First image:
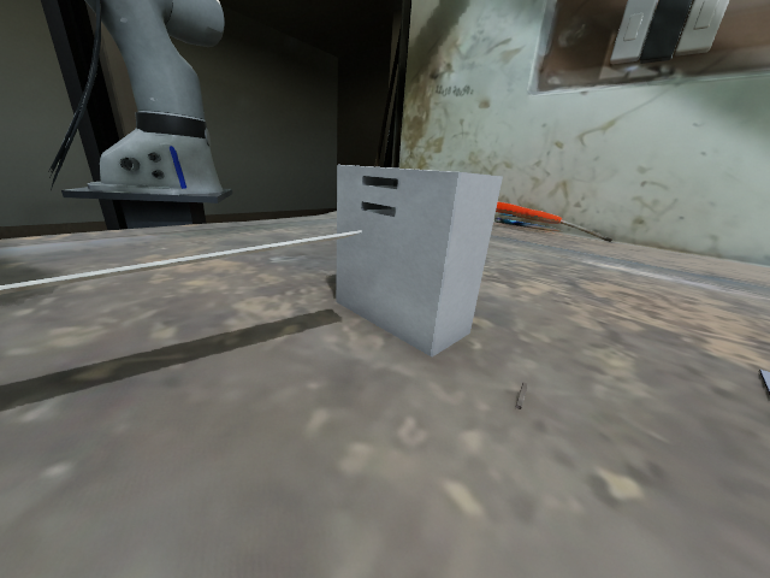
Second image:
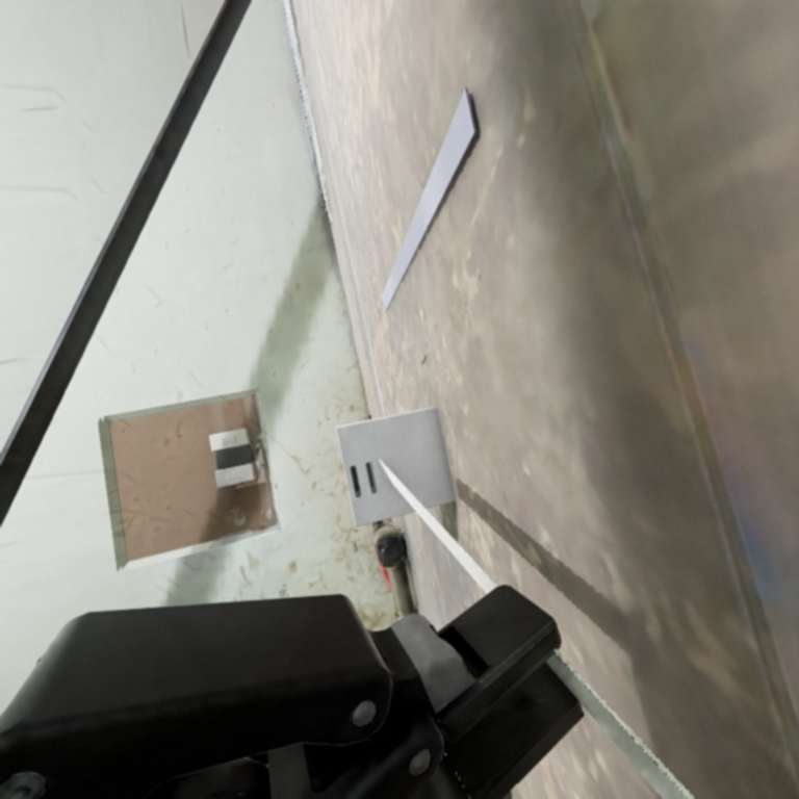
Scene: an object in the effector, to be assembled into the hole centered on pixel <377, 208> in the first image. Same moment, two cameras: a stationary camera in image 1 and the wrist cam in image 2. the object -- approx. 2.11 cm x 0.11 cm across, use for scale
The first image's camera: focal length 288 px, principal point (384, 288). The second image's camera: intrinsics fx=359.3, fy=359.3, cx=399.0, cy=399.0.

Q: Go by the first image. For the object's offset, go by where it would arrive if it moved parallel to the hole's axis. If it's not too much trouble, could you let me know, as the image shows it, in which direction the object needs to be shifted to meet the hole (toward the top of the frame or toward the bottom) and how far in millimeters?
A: Toward the top of the frame, 10.8 mm

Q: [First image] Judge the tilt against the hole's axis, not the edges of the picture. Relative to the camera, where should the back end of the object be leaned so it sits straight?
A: Toward the camera

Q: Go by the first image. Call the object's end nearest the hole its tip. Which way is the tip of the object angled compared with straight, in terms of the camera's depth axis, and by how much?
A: Toward the camera, 10.9°

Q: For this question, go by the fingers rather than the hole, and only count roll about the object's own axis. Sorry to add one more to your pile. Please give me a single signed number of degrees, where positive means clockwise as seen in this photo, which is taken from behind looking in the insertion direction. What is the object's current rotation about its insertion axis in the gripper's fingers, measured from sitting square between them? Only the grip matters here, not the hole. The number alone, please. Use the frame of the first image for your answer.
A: -9.6

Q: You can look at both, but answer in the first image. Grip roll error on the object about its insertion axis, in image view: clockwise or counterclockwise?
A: counterclockwise

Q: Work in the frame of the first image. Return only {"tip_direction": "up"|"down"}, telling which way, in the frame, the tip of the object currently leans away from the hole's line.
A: {"tip_direction": "up"}

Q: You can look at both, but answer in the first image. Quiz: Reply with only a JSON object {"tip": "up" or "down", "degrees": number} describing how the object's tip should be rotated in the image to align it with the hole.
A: {"tip": "down", "degrees": 2.8}

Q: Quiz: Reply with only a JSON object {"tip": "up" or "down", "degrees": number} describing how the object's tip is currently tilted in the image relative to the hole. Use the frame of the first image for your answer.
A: {"tip": "up", "degrees": 2.8}

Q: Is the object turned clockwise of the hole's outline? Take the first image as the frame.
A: No.

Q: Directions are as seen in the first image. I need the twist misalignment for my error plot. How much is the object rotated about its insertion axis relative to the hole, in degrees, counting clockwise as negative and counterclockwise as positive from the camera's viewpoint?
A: 19.4°

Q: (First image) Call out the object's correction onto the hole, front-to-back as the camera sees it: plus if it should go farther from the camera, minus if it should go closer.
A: +3.9 mm
